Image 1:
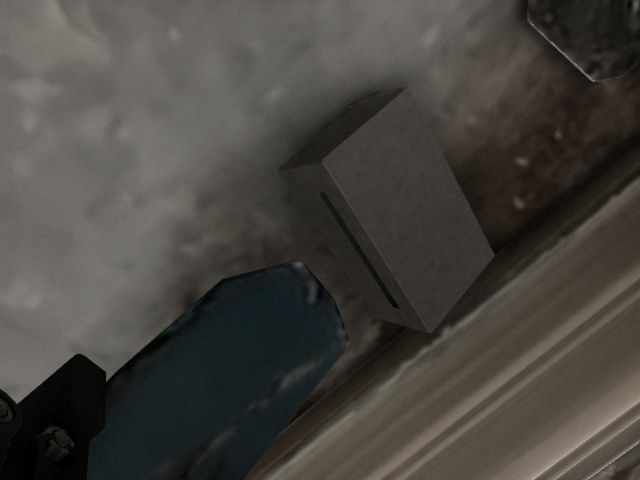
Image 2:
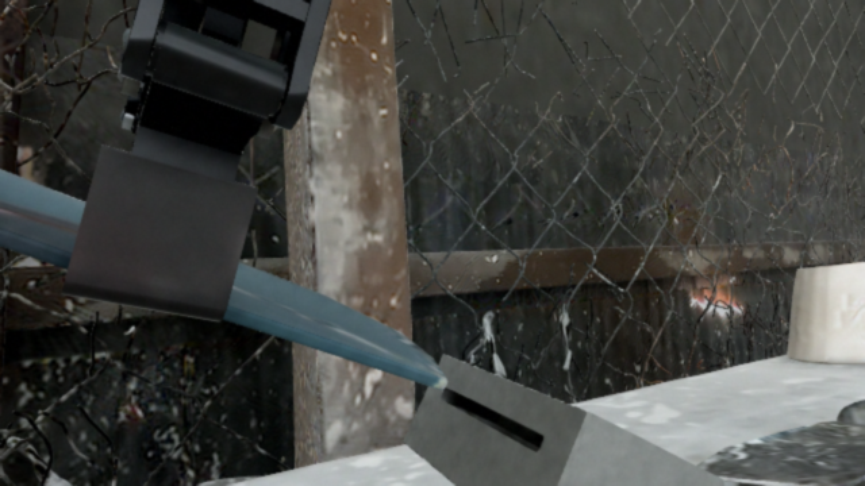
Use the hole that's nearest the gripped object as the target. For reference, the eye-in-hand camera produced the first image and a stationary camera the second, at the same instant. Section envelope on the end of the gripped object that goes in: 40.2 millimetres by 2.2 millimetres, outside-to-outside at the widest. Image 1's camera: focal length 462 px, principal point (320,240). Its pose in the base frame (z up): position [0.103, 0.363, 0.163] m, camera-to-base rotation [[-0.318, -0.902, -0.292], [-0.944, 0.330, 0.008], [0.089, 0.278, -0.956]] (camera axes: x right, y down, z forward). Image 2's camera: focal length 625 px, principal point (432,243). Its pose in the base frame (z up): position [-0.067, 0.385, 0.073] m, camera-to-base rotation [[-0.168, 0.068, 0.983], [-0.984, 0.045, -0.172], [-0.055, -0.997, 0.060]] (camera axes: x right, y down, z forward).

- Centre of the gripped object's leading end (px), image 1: (325,286)
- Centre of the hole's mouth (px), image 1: (361,253)
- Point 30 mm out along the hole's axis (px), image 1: (283,332)
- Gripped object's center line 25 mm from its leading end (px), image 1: (250,362)
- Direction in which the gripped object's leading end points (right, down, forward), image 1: [0.69, -0.66, 0.30]
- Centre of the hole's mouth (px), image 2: (484,414)
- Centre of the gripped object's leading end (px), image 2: (424,356)
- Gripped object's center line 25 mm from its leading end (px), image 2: (312,313)
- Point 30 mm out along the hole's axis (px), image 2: (359,356)
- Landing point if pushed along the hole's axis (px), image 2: (487,386)
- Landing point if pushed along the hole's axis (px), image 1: (367,244)

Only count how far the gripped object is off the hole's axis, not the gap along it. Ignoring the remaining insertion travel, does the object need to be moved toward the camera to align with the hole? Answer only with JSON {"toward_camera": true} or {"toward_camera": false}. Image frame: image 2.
{"toward_camera": true}

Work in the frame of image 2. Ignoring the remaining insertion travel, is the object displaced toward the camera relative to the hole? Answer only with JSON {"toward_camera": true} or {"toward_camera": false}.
{"toward_camera": false}

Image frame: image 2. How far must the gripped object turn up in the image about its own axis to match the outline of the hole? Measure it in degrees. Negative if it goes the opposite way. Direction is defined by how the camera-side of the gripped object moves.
10

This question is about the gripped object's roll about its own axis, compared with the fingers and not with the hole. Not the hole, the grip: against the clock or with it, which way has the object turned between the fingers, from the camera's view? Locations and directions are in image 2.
with

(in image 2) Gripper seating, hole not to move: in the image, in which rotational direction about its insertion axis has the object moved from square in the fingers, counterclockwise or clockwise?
Clockwise

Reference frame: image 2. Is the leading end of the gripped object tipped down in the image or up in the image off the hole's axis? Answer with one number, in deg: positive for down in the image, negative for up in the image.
-5

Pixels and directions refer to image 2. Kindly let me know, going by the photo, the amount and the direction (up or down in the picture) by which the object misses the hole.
Up, 5.4 mm

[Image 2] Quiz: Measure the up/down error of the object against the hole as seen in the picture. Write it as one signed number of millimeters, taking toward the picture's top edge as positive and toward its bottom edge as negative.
+5.4 mm

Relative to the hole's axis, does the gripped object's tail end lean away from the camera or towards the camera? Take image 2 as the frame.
Towards

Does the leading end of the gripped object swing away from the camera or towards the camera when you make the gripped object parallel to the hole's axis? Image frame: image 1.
Away
